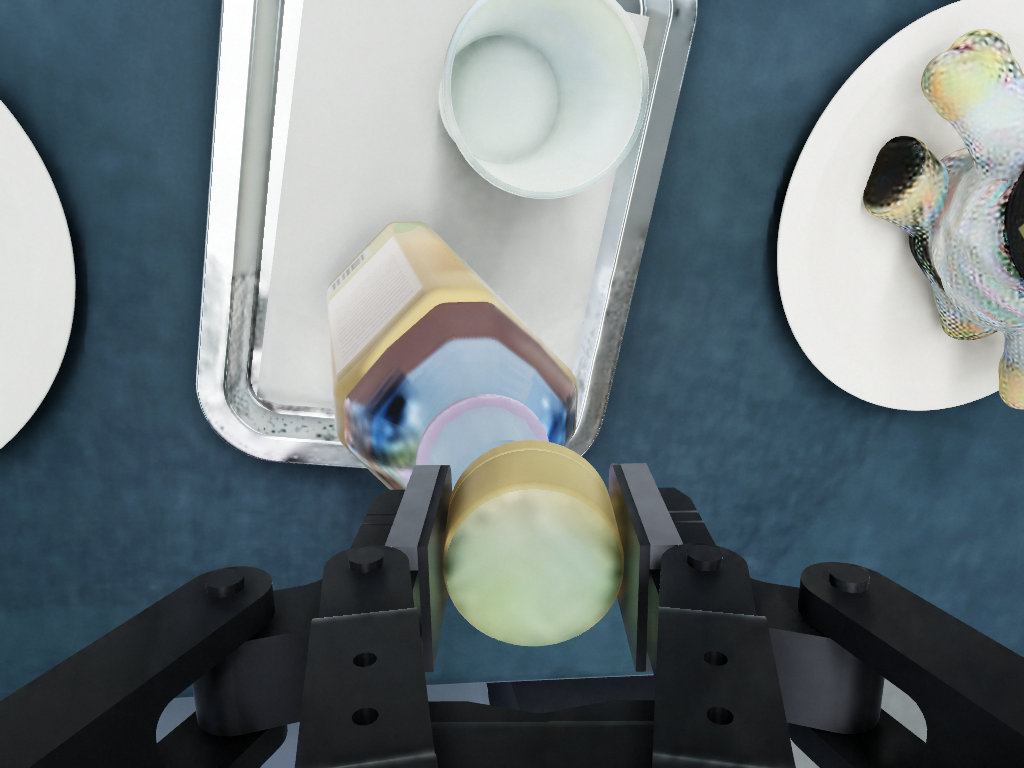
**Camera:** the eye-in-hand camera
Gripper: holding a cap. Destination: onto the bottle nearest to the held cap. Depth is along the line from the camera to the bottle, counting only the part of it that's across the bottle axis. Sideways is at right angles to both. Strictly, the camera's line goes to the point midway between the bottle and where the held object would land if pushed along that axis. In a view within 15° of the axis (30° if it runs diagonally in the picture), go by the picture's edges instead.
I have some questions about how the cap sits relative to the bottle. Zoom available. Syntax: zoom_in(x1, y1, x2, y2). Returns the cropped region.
zoom_in(290, 310, 660, 680)
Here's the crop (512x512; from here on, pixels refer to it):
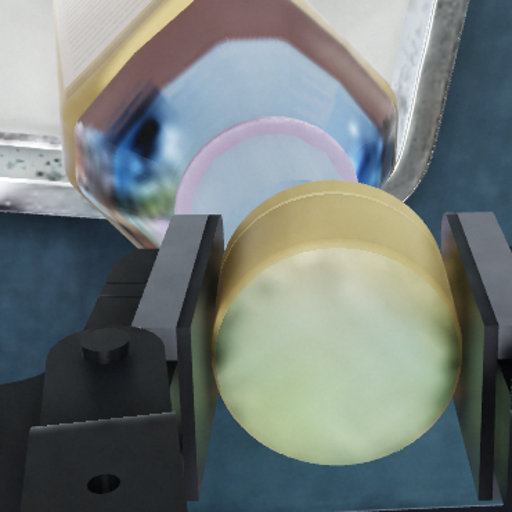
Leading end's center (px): (331, 284)
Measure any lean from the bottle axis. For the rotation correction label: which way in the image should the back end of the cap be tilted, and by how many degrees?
Right, 11°
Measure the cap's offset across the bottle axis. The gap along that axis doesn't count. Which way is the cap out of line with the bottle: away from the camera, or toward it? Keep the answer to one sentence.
It is out of line toward the camera.
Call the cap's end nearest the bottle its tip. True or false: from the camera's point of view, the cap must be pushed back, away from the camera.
True
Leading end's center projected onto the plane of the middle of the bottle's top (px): (295, 213)
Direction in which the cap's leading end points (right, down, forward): [0.00, -0.29, 0.96]
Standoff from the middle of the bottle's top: 25.1 mm
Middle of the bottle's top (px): (292, 255)
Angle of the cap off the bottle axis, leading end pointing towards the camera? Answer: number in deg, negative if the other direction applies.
-7
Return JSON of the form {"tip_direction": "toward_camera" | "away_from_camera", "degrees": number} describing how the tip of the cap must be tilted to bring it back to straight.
{"tip_direction": "toward_camera", "degrees": 7}
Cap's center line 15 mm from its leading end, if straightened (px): (359, 338)
